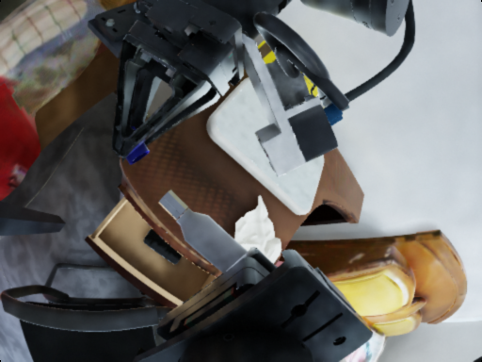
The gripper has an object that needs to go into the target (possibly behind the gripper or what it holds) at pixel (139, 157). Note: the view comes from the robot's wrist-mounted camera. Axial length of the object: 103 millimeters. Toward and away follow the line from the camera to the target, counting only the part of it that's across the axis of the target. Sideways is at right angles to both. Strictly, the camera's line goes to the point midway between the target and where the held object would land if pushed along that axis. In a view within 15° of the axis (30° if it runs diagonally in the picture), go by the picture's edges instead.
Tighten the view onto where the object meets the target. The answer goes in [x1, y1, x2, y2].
[80, 120, 240, 280]
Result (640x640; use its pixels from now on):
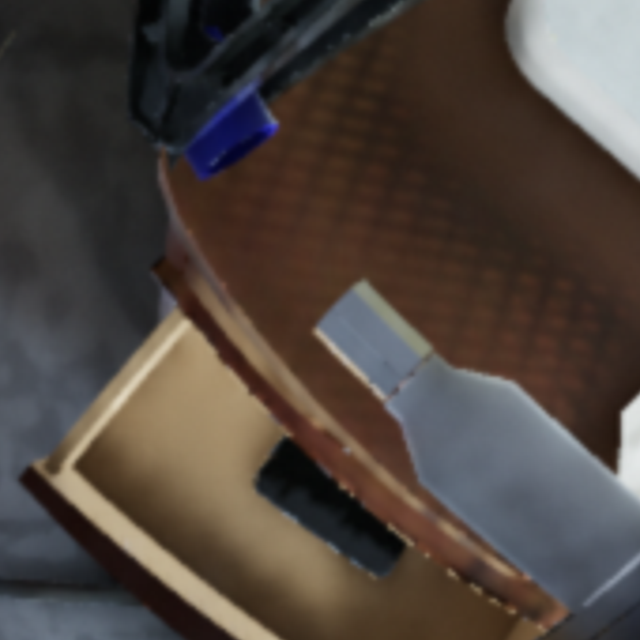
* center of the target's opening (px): (237, 151)
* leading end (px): (338, 305)
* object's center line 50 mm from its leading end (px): (533, 489)
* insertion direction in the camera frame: [-0.53, -0.82, -0.21]
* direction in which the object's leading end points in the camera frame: [-0.71, -0.70, -0.10]
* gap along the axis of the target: 34 mm
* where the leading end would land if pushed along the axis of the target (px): (237, 152)

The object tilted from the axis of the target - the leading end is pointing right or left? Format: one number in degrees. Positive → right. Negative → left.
-10

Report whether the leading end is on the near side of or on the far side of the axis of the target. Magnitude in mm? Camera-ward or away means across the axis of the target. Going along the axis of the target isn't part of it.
Unclear from this view: somewhere between 11 mm to the near side and 8 mm to the far side. I'd look again from closer, or from another side.

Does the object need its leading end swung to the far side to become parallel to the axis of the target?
no
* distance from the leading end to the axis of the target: 0 mm
